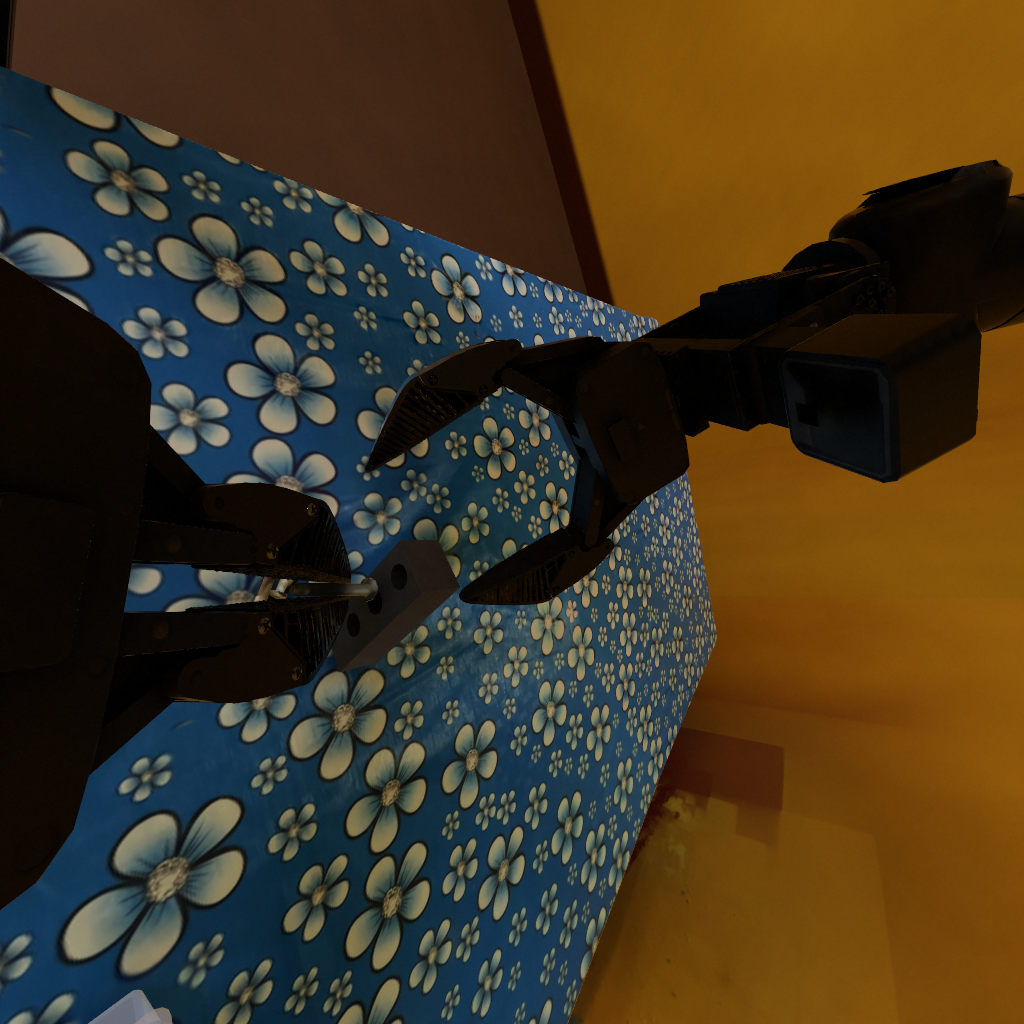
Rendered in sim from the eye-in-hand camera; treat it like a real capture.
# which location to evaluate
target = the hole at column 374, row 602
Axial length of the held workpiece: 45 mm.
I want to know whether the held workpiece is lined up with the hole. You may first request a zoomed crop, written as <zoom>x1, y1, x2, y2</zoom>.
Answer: <zoom>280, 490, 430, 640</zoom>
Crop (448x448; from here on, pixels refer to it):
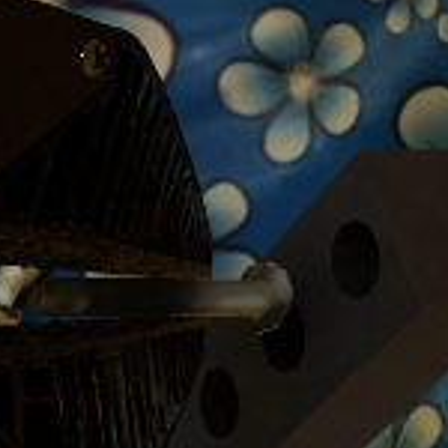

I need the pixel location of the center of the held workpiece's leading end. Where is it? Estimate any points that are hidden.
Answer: (274, 297)

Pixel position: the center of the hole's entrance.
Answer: (283, 335)

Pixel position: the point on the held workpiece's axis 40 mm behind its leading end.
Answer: (68, 297)

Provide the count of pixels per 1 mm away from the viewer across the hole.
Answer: 3.3

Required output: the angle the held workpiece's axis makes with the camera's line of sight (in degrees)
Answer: 43°

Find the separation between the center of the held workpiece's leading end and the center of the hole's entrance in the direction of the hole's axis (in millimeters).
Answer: 6.6 mm

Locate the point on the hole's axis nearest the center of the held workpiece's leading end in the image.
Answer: (249, 339)

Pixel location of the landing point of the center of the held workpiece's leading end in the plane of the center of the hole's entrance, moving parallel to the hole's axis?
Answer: (308, 293)

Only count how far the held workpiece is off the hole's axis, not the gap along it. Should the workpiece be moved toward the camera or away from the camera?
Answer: away from the camera

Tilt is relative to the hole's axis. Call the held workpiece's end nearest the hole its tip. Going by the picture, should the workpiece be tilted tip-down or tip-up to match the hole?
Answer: tip-up

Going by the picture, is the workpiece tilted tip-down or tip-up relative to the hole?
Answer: tip-down

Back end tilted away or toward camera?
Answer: toward

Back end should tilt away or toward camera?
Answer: away

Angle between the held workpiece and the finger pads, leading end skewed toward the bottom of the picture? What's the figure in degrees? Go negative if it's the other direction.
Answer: 0

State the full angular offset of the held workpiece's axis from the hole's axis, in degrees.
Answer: 15°
